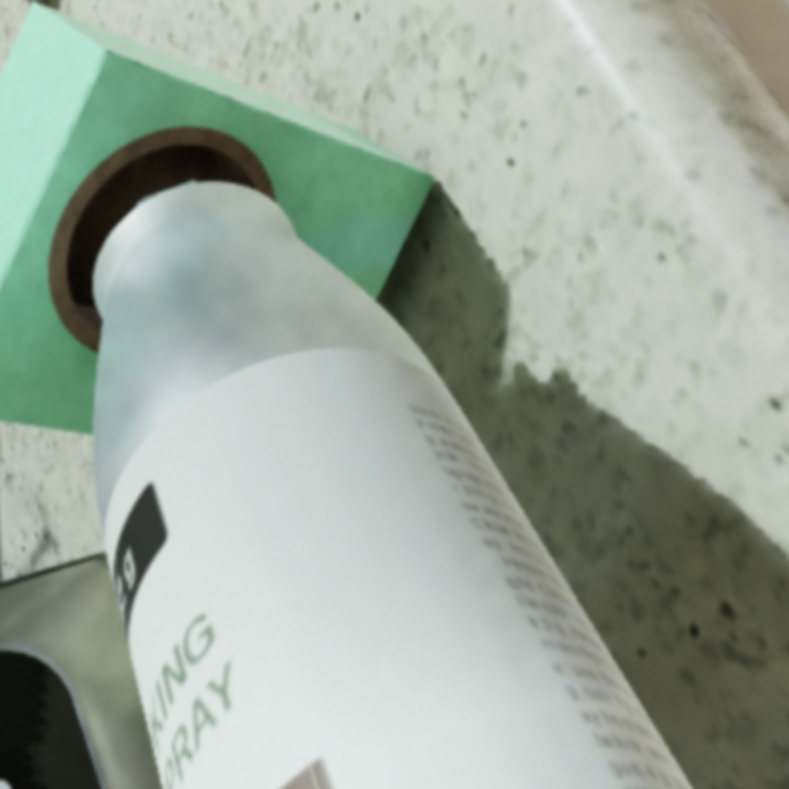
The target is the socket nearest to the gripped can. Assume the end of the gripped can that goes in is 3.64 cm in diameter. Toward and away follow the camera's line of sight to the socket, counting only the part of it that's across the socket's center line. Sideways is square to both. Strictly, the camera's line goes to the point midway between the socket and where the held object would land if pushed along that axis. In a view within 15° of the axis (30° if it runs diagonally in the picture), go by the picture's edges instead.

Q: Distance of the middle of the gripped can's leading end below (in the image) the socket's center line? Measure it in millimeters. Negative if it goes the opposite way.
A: -2.6

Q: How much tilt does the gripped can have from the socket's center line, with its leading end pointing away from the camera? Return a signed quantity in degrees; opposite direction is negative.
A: 5

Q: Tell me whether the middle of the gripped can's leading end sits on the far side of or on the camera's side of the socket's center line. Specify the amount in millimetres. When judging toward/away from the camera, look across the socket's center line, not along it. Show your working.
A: Leading end at x=183, y=240, socket at x=168, y=246
Gap along the axis ≈ 8.6 mm
Pushed straight in, it lands at x=161, y=222
Its miss has a component of 21.1 px towards the camera
Scale that way ≈ 4.3 px/mm
Offset = 21.1 / 4.3 = 4.9 mm
=> 4.9 mm to the camera's side

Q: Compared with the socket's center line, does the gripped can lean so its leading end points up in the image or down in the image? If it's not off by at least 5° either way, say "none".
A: up

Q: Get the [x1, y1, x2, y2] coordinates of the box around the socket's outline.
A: [67, 144, 261, 344]

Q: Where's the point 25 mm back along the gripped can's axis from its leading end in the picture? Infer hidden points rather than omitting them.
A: x=217, y=323

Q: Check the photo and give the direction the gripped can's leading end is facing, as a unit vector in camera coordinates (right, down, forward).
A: [-0.32, -0.48, 0.82]

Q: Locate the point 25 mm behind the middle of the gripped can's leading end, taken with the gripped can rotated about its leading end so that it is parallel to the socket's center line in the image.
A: x=255, y=301
